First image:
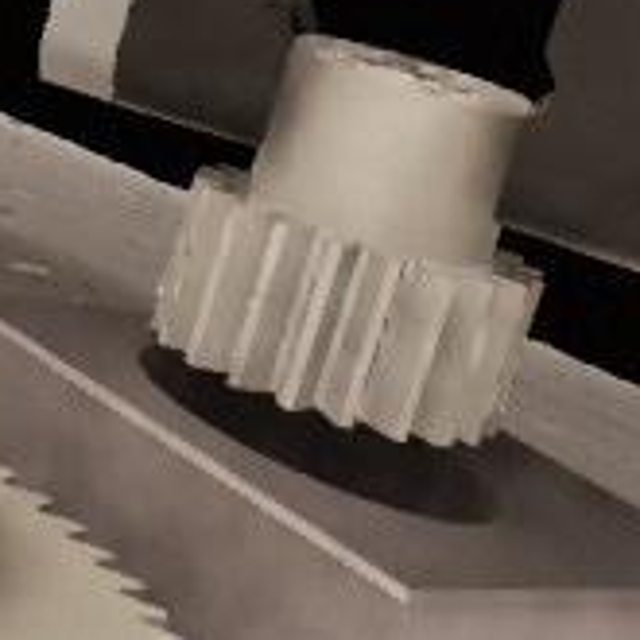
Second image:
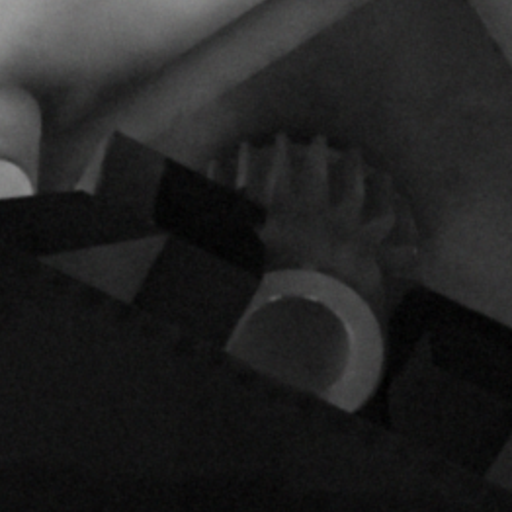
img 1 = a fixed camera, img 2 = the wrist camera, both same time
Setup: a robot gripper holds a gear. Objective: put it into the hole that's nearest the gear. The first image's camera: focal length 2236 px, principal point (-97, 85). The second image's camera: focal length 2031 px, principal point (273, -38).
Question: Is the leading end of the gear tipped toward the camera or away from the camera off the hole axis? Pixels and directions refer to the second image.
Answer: away
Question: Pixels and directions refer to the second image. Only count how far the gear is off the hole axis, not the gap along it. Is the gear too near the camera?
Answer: Yes
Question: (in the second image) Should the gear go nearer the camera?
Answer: No
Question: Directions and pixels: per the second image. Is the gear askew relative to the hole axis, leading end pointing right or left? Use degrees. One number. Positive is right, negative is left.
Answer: 5
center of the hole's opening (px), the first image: (317, 429)
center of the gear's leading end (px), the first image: (319, 374)
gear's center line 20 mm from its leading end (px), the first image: (413, 77)
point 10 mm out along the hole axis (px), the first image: (379, 285)
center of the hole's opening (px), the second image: (291, 264)
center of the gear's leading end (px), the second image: (294, 248)
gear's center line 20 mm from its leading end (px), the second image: (293, 348)
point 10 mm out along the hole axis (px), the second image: (302, 312)
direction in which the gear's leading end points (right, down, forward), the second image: [0.01, -0.28, 0.96]
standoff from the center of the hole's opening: 2.8 mm
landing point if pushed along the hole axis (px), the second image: (291, 236)
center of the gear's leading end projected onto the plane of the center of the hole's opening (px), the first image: (303, 413)
